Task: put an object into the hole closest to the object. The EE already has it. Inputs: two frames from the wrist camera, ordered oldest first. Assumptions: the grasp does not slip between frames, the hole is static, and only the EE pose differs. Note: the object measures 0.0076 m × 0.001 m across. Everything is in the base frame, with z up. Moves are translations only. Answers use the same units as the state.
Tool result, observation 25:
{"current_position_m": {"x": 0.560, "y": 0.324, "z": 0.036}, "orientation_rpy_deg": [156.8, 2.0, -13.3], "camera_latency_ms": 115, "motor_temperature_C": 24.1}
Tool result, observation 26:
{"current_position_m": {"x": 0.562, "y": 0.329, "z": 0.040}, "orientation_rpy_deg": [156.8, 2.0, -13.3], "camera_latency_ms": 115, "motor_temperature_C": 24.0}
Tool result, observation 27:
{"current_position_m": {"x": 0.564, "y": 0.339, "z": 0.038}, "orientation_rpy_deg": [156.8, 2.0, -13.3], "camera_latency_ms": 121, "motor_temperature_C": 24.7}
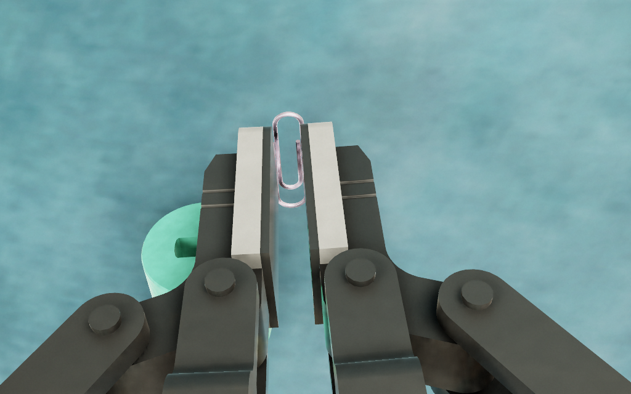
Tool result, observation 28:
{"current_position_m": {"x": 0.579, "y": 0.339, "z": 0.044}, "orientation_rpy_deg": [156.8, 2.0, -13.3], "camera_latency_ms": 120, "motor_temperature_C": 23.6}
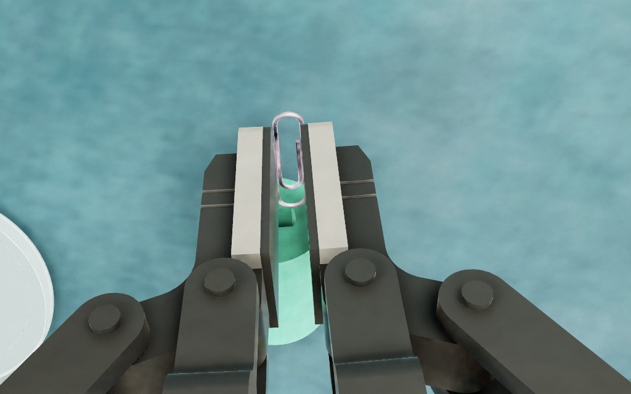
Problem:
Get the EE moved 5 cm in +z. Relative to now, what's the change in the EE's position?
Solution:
{"x": 0.000, "y": 0.000, "z": 0.050}
